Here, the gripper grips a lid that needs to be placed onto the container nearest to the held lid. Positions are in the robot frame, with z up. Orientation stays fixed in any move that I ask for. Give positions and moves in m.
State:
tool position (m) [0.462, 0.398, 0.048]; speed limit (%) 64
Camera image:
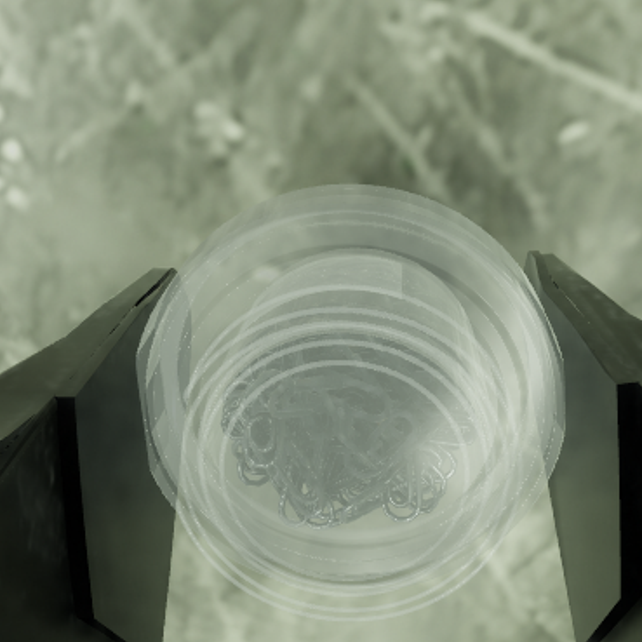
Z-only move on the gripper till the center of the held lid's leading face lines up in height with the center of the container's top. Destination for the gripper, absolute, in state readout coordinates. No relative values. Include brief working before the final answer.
Now at [0.462, 0.398, 0.048]
Move by [0.000, 0.000, -0.011]
x: 0.462 + 0.000 = 0.462
y: 0.398 + 0.000 = 0.398
z: 0.048 - 0.011 = 0.037
Answer: [0.462, 0.398, 0.037]
